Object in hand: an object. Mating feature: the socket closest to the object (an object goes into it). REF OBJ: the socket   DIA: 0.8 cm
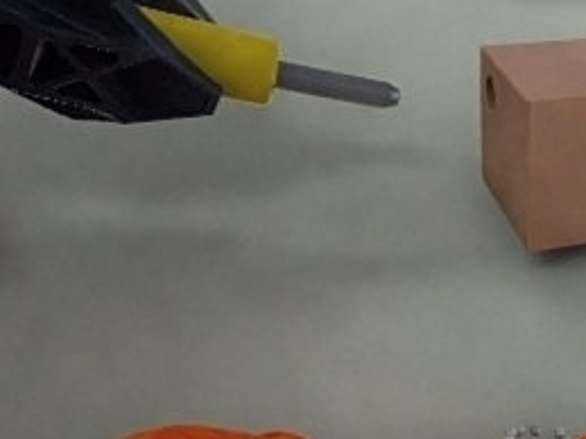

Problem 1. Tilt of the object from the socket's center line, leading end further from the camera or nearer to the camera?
further
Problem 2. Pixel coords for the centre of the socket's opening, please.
(490, 92)
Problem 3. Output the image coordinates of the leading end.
(398, 97)
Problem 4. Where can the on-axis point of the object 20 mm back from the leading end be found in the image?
(310, 81)
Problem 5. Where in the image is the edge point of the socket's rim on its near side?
(495, 92)
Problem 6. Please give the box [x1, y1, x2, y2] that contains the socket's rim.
[486, 75, 495, 109]
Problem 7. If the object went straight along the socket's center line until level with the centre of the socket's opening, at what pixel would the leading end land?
(490, 90)
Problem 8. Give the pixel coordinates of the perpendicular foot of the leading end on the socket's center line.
(398, 99)
